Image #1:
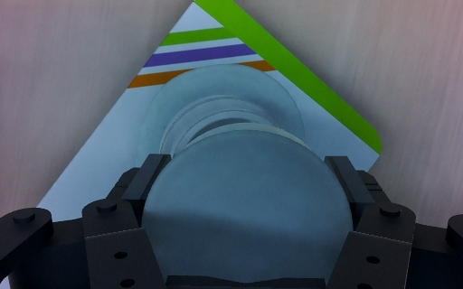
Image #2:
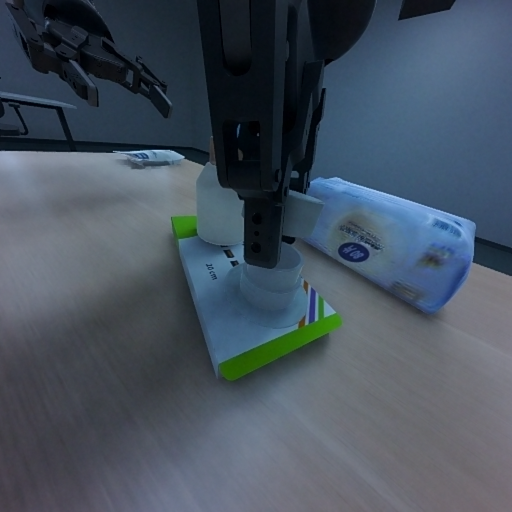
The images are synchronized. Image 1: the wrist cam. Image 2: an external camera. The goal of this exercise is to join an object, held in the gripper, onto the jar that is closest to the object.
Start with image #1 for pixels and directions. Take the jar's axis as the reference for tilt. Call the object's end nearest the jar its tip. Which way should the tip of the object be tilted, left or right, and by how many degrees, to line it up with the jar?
Left, 11 degrees

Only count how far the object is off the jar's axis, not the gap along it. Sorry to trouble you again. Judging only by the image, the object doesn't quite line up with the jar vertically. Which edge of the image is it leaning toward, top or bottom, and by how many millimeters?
Bottom, 6.8 mm

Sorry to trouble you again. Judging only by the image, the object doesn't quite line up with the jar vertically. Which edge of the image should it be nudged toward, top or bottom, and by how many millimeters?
Top, 6.8 mm
